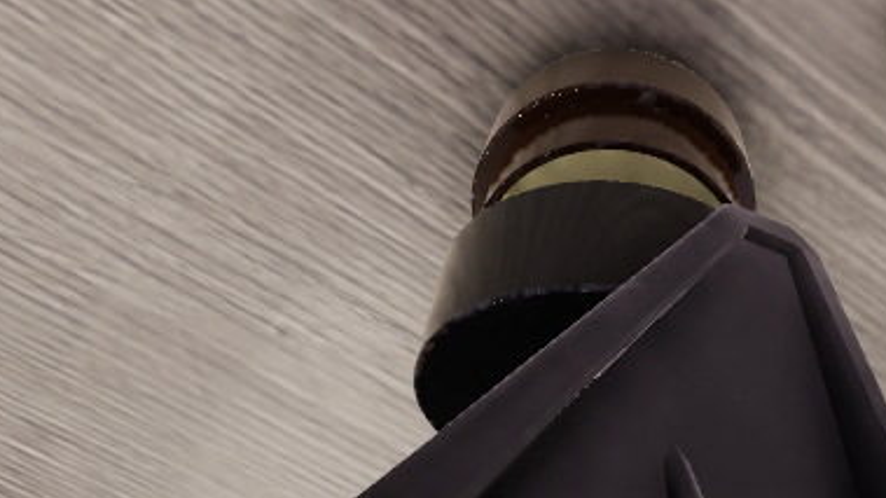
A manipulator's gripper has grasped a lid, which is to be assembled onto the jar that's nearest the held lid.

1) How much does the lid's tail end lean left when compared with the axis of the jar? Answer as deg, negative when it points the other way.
0
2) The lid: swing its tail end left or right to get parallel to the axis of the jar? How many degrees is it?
0°
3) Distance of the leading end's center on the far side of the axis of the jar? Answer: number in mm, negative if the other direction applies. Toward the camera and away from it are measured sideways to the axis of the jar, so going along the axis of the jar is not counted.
0.1
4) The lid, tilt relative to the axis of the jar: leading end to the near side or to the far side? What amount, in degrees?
Near side, 15°
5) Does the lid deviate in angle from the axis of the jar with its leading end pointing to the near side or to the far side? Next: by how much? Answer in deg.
Near side, 15°
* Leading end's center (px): (608, 297)
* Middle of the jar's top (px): (610, 264)
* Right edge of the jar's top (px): (749, 272)
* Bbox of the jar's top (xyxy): [472, 141, 748, 371]
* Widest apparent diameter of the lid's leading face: 334 px
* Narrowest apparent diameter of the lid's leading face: 207 px
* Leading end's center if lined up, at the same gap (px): (608, 296)
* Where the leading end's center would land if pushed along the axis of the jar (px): (610, 264)
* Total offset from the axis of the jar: 0.1 mm
